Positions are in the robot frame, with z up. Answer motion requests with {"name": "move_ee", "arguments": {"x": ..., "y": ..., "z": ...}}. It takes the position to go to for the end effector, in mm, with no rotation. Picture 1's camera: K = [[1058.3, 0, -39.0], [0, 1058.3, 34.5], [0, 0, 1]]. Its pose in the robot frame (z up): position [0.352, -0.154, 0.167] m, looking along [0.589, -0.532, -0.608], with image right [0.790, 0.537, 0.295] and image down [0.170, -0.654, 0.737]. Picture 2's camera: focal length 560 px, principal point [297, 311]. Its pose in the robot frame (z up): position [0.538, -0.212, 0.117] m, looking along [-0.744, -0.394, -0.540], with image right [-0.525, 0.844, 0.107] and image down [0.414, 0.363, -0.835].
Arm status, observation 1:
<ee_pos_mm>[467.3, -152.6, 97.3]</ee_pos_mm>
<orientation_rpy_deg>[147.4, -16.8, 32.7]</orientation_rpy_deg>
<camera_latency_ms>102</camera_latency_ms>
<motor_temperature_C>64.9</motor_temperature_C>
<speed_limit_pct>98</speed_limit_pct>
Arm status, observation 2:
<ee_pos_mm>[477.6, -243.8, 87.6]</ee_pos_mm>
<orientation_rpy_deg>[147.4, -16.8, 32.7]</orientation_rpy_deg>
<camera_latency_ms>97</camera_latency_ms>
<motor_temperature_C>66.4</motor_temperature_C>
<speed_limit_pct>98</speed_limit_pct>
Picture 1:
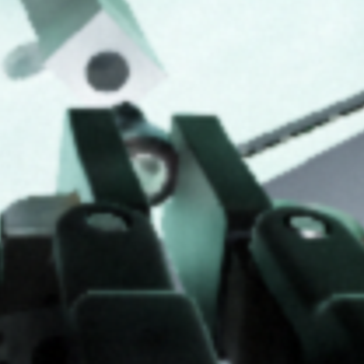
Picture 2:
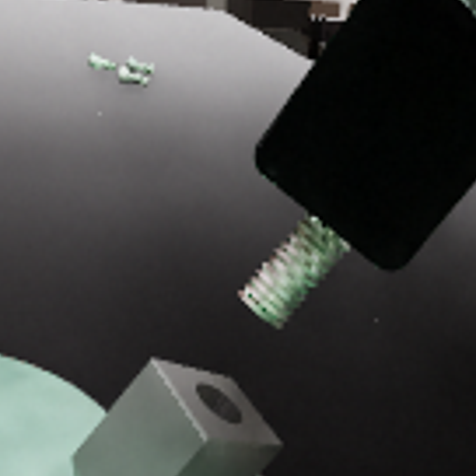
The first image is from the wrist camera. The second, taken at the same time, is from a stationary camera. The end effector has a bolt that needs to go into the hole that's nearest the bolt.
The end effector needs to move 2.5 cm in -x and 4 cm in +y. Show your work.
Now at [477.6, -243.8, 87.6]
Move by [-25.0, 40.0, 0.0]
x: 477.6 - 25.0 = 452.6
y: -243.8 + 40.0 = -203.8
z: 87.6 + 0.0 = 87.6
=> {"name": "move_ee", "arguments": {"x": 452.6, "y": -203.8, "z": 87.6}}
